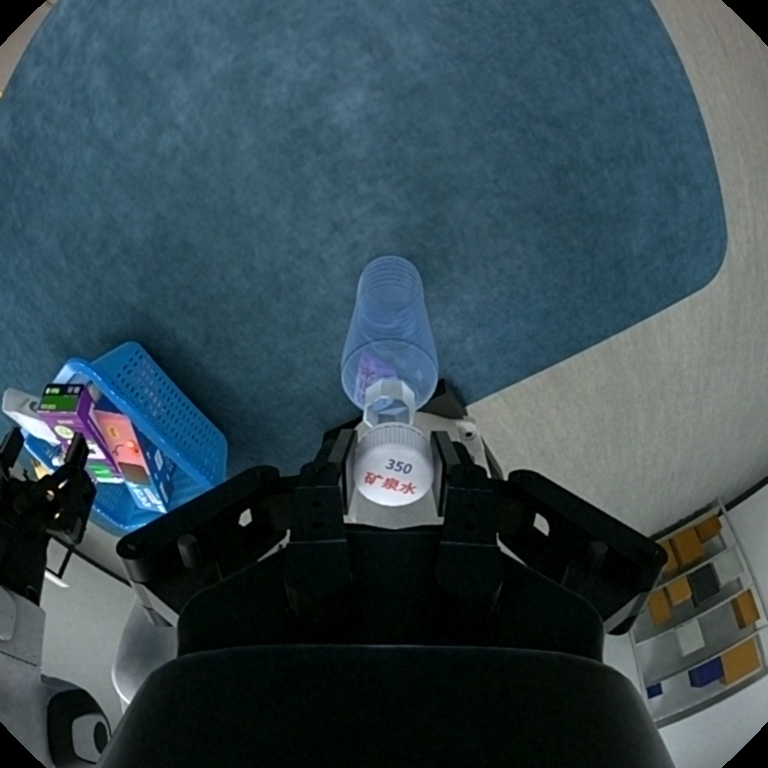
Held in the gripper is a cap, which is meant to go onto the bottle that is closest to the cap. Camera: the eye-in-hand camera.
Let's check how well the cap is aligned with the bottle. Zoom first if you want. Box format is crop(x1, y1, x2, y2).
crop(290, 360, 470, 540)
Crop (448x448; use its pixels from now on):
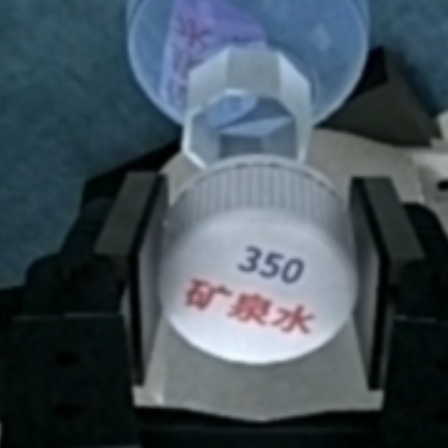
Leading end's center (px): (258,233)
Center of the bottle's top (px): (246,138)
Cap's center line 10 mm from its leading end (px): (258,268)
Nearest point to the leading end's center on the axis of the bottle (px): (244,252)
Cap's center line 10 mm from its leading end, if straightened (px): (258,278)
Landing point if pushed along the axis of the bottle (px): (258,119)
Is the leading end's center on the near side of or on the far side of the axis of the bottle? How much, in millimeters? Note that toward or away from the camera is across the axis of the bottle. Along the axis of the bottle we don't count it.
5.2 mm to the near side
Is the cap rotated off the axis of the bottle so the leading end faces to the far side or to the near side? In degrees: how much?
13.8 degrees to the far side
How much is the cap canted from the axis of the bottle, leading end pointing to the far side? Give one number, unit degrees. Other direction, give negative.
13.8
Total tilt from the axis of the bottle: 13.8 degrees
